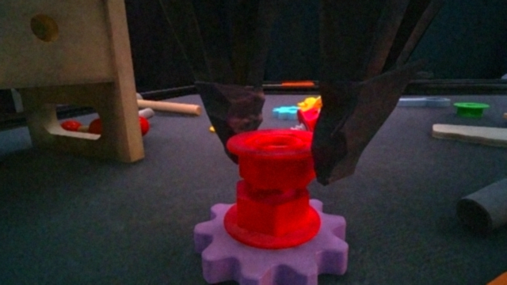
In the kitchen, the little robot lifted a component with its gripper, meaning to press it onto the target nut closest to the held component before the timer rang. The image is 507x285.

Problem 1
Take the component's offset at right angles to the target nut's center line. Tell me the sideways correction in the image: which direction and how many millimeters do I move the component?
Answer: Left, 2.3 mm
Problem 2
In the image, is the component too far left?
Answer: No
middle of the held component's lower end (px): [278, 174]
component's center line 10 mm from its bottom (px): [278, 147]
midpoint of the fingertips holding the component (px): [275, 174]
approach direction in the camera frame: [0.03, 0.96, 0.26]
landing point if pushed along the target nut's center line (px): [278, 186]
